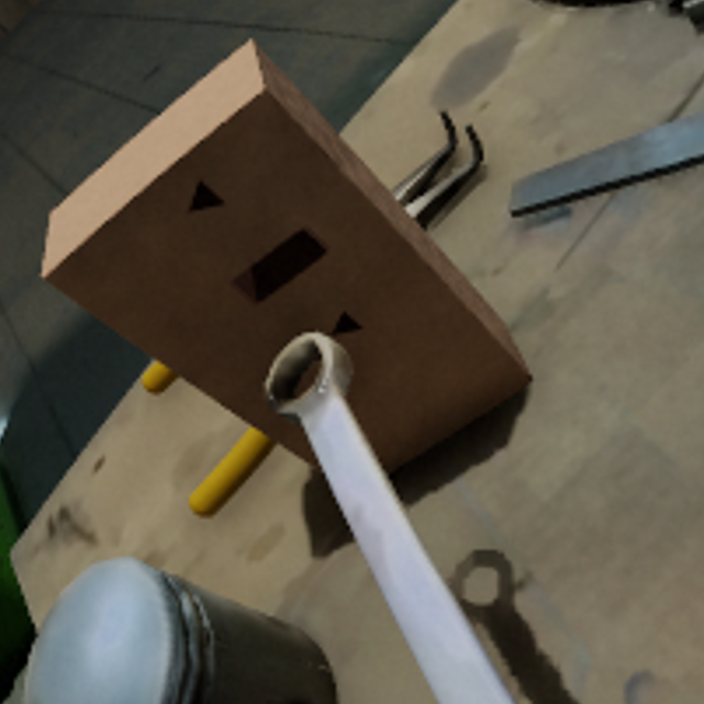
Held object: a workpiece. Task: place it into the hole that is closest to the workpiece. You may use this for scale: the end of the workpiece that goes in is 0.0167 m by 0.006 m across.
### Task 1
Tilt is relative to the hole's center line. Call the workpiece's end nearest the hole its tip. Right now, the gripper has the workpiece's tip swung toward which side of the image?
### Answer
Left

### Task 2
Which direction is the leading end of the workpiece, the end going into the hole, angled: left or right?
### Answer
left

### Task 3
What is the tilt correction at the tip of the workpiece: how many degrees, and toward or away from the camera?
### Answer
6.2° toward the camera

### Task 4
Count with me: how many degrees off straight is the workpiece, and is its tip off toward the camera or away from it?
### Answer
6.2 degrees, away from the camera.

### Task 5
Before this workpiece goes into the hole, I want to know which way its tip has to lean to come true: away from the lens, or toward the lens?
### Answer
Toward the lens
